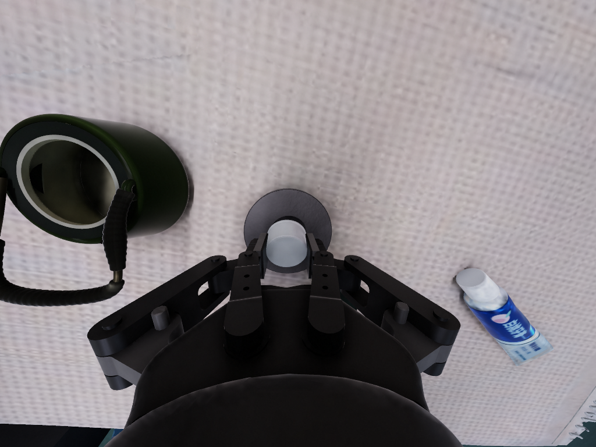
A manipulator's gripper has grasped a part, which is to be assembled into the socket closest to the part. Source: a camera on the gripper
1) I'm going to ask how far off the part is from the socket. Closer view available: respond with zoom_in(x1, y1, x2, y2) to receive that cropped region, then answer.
zoom_in(230, 190, 330, 290)
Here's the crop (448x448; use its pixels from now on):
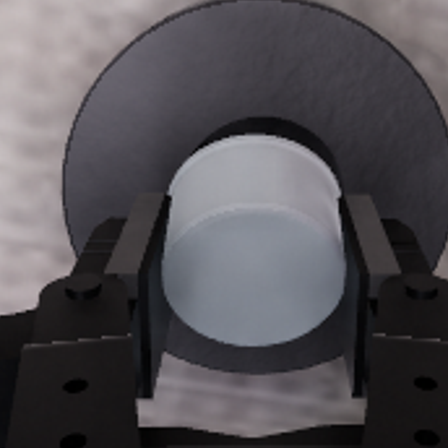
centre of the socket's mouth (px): (262, 196)
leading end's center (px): (255, 208)
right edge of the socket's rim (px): (344, 192)
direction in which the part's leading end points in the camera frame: [-0.05, -0.53, 0.85]
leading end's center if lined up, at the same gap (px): (264, 218)
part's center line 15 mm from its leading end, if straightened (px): (255, 234)
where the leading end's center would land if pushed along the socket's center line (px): (254, 187)

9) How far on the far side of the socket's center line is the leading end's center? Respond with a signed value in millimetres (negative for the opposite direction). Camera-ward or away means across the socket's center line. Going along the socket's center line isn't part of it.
-2.1

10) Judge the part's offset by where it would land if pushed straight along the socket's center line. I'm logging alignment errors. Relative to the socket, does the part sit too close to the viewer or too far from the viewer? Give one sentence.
It sits too close to the viewer.

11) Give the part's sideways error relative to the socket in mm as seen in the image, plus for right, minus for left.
-1.7 mm

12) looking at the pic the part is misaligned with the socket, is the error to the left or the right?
to the left

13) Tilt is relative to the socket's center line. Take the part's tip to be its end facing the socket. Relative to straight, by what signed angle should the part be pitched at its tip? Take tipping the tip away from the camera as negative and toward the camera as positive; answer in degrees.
-18°

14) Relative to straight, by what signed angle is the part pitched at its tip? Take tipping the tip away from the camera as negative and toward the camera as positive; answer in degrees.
+18°
